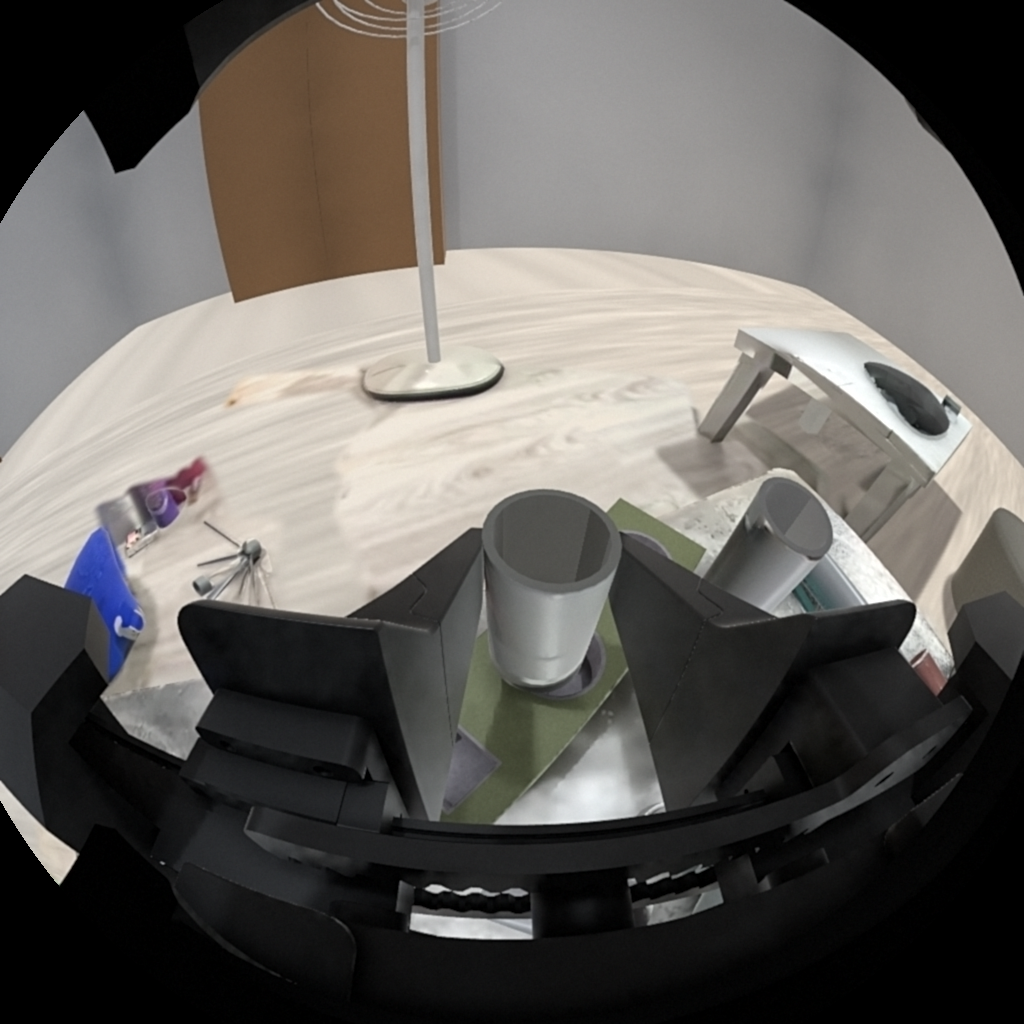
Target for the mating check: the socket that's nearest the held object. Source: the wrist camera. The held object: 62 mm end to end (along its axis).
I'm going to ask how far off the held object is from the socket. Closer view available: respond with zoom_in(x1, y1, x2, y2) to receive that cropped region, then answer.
zoom_in(420, 440, 730, 750)
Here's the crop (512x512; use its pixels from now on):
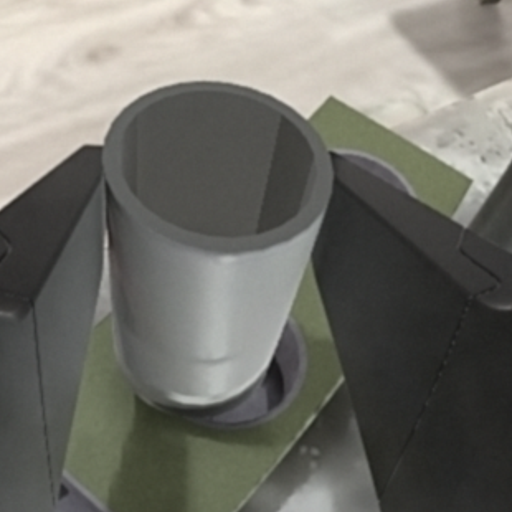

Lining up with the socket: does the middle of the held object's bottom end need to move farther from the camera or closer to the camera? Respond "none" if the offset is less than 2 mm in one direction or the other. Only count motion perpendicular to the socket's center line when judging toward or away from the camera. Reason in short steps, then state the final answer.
Leading end at (191, 347), socket at (224, 352)
Gap along the axis ≈ 10.4 mm
Pushed straight in, it lands at (188, 365)
Its miss has a component of 19.5 px closer to the camera
Scale that way ≈ 3.86 px/mm
Offset = 19.5 / 3.86 = 5.1 mm
Answer: farther

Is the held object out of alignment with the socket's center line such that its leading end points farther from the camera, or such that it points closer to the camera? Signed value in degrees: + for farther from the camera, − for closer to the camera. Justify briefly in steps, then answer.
Leading end at (191, 347)
50 mm back along its center line: (211, 209)
If it were straight, that would be at (209, 219)
The difference has a component of 10.7 px farther from the camera
At about 5.15 px/mm, that's 10.7 / 5.15 = 2.1 mm
Its top leans asin(2.1 / 50) = 2° that way, so its leading end points closer to the camera
Answer: -2

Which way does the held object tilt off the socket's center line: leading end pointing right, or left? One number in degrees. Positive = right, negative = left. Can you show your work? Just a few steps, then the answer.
Leading end at (191, 347)
50 mm back along its center line: (211, 209)
If it were straight, that would be at (209, 219)
The difference has a component of 0.0 px right
At about 6.31 px/mm, that's 0.0 / 6.31 = 0.0 mm
Its top leans asin(0.0 / 50) = 0° that way
Answer: 0

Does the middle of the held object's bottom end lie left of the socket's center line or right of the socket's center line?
left

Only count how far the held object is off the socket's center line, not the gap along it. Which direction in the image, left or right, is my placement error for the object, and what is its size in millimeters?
Left, 7.7 mm
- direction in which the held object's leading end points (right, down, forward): [-0.02, 0.71, 0.70]
